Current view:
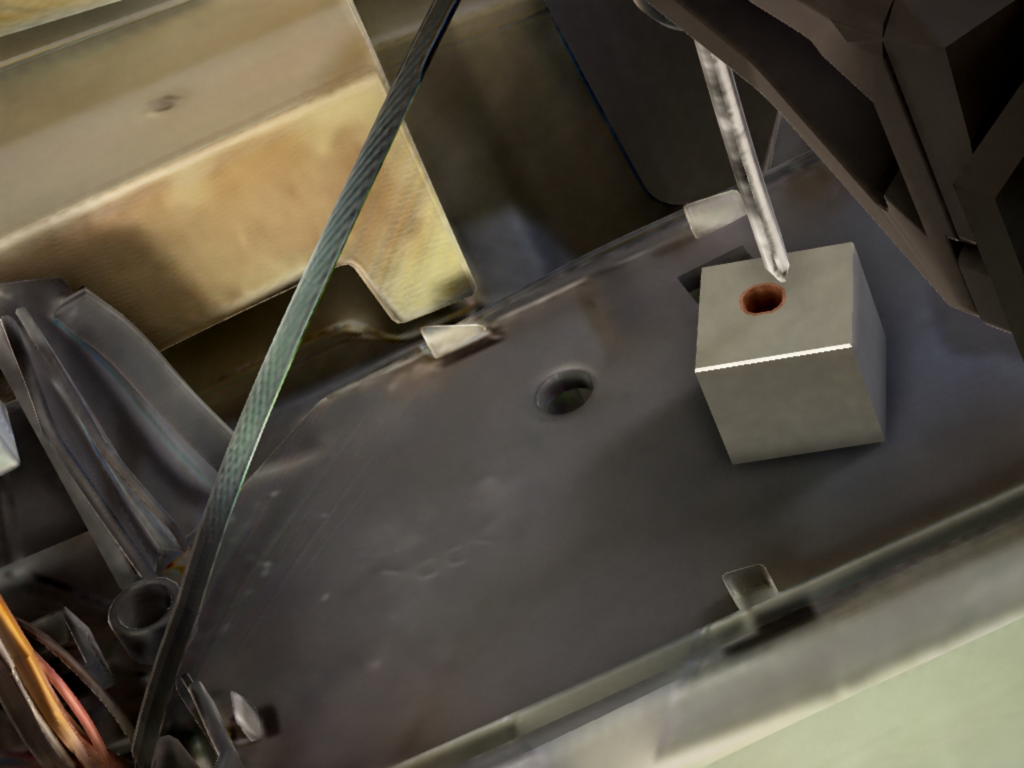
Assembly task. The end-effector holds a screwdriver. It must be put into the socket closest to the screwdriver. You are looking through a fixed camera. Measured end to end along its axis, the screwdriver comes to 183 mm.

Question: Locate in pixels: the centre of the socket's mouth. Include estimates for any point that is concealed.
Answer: (762, 299)
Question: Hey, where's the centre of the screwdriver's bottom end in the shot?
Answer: (782, 280)
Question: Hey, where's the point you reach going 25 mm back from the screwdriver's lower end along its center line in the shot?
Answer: (757, 204)
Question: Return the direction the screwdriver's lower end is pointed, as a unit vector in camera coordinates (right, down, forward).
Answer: [0.24, 0.48, 0.84]
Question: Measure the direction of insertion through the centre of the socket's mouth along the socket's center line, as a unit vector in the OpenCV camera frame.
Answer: [0.31, 0.67, 0.67]
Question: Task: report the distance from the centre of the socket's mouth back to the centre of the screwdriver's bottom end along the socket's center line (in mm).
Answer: 2.9
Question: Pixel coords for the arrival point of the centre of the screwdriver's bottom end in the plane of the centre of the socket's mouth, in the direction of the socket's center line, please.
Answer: (786, 291)
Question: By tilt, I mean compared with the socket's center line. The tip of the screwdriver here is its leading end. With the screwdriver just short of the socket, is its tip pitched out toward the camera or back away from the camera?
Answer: Back away from the camera
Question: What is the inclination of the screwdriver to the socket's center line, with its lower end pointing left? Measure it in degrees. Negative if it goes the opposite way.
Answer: +1
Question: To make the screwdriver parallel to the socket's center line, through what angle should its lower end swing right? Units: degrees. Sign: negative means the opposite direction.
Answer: +1
